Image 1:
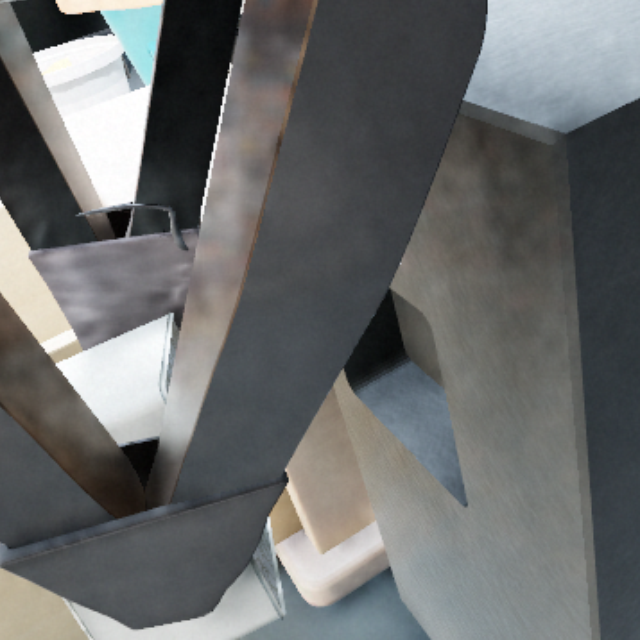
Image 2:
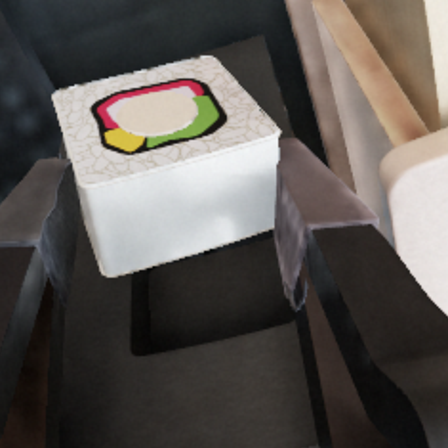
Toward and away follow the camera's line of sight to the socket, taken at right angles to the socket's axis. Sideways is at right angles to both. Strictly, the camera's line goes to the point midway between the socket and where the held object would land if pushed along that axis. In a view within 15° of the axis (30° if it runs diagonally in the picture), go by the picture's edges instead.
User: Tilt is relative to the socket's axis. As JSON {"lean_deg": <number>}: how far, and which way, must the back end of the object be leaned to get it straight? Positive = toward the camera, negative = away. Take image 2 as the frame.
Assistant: {"lean_deg": 2}
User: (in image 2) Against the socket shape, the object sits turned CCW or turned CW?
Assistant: CCW
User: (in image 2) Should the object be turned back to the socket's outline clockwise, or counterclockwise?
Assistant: clockwise
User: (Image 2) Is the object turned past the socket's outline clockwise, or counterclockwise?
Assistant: counterclockwise
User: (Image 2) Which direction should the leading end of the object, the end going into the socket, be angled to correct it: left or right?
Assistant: right
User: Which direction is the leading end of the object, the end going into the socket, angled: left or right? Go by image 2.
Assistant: left
